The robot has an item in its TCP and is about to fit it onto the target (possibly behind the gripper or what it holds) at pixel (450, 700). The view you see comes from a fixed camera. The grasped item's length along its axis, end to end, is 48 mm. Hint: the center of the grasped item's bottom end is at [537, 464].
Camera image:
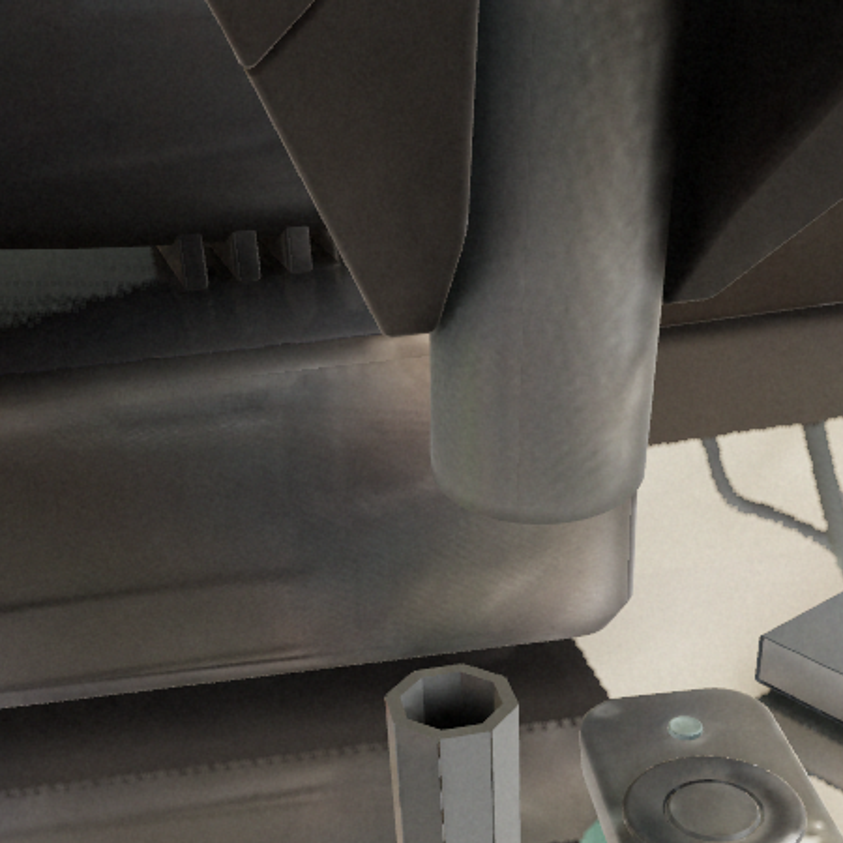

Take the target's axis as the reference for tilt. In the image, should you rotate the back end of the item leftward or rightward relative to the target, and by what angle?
Leftward, 2.0°
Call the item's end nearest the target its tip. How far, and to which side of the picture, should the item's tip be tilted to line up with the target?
2.0° to the right
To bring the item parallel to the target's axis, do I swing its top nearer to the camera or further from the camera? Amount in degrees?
further, 7.6°
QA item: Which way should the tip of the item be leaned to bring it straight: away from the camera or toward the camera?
The tip should be leaned 7.6° toward the camera.
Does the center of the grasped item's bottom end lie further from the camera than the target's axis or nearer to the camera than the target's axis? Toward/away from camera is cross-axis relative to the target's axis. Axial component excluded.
nearer
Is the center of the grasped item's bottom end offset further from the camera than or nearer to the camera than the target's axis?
nearer
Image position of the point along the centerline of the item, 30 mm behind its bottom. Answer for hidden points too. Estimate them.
[555, 62]
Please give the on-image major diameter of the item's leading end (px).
214 px
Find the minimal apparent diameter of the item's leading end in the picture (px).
113 px
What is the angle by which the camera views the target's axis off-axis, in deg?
55.9°
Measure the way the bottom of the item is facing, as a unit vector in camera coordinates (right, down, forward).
[0.04, 0.74, 0.67]
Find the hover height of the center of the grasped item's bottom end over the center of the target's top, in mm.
26 mm
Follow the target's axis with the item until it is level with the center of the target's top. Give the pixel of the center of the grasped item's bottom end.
[538, 731]
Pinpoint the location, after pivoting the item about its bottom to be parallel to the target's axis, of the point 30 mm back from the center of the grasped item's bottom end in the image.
[536, 49]
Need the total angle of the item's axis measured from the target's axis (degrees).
7.8°
